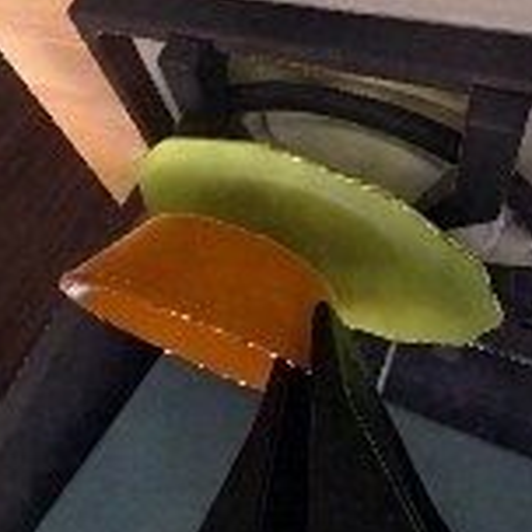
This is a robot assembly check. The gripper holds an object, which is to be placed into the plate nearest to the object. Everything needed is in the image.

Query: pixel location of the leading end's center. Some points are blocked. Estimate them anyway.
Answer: (242, 258)

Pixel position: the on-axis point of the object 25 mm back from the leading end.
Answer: (206, 346)

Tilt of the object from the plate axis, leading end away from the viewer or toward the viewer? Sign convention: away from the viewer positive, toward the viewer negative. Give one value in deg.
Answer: -3

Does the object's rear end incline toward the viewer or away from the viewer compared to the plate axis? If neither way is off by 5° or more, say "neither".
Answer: neither

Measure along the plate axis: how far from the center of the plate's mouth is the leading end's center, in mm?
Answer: 5.0 mm

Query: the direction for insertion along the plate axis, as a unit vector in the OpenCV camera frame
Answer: [0.40, -0.78, 0.49]

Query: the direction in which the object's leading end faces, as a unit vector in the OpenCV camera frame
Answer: [0.34, -0.82, 0.45]

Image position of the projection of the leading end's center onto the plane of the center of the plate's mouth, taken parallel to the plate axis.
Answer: (249, 243)

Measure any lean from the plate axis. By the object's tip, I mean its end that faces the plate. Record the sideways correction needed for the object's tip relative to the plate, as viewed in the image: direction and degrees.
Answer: Right, 4°

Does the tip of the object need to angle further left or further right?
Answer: Further right

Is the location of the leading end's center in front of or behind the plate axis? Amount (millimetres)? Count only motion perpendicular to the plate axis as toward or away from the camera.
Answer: Unclear from this view: probably between 1.0 mm in front and 10.0 mm behind. A closer look or another angle would help.
